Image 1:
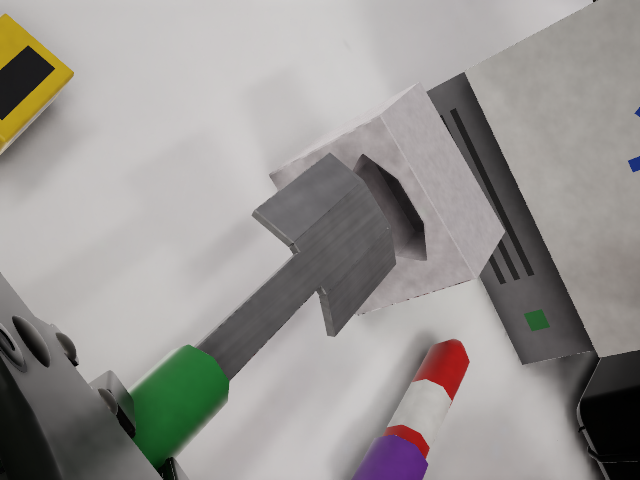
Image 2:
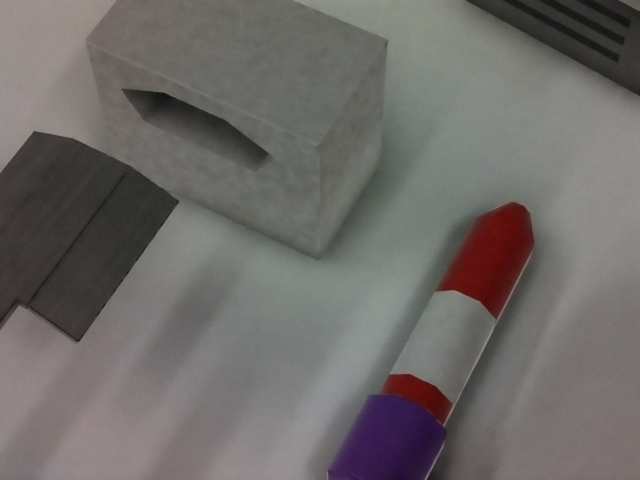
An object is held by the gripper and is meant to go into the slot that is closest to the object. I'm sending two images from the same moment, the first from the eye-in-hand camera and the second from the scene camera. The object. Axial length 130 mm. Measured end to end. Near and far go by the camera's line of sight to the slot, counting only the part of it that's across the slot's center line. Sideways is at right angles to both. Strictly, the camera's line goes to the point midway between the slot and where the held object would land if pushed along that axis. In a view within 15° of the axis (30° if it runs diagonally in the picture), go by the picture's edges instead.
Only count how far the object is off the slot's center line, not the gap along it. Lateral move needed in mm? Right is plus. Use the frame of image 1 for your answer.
7 mm

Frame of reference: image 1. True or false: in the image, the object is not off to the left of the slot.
False

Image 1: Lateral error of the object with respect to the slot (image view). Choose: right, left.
Left

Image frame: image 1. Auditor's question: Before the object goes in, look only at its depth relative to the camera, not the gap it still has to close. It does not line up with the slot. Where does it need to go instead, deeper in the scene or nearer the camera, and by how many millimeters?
Deeper in the scene, 8 mm
